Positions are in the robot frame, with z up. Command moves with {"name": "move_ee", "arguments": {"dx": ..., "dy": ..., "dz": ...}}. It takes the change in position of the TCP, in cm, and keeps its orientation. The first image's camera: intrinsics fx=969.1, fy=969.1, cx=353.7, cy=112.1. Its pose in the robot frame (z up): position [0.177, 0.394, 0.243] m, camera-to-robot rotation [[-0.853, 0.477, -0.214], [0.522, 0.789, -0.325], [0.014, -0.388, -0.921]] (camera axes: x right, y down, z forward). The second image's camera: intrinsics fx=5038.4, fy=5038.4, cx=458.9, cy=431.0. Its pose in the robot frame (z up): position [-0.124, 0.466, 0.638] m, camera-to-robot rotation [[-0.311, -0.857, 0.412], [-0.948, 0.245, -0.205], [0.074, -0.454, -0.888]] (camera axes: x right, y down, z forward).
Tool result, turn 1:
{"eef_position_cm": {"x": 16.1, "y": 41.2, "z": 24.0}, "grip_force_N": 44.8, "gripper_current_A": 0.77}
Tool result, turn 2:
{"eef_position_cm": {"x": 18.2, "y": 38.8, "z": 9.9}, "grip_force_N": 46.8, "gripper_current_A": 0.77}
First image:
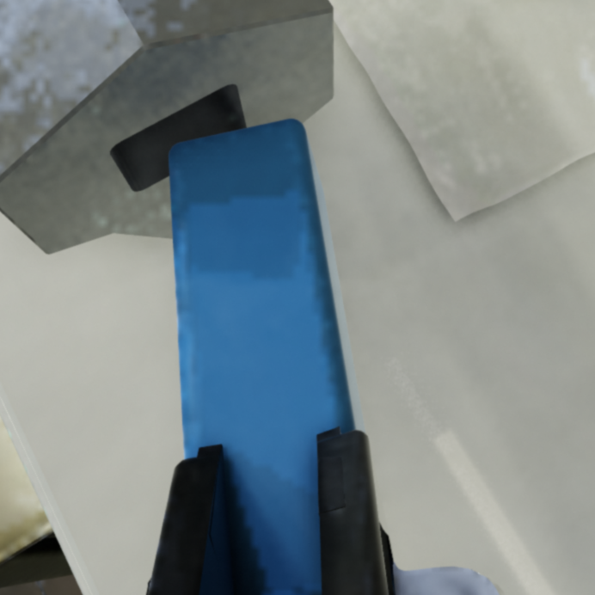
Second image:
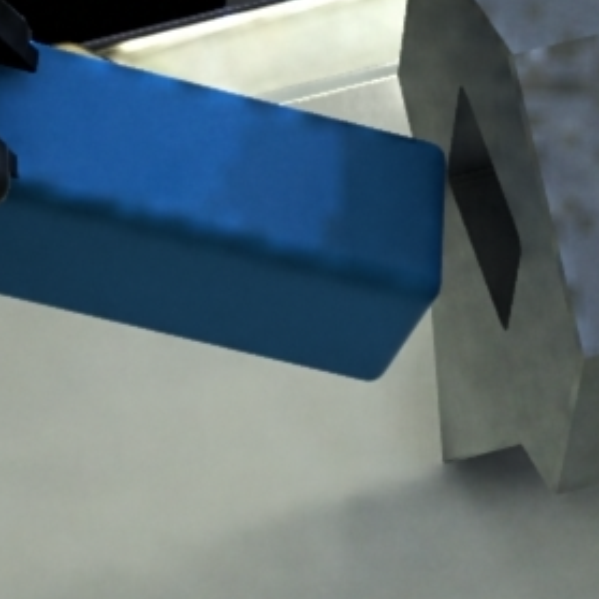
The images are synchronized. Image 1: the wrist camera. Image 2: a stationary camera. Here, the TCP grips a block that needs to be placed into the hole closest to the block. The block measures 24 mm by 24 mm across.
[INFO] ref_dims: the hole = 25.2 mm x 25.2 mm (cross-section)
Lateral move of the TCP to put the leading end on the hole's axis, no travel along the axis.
{"name": "move_ee", "arguments": {"dx": 0.8, "dy": 0.0, "dz": -0.4}}
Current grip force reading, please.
46.8 N
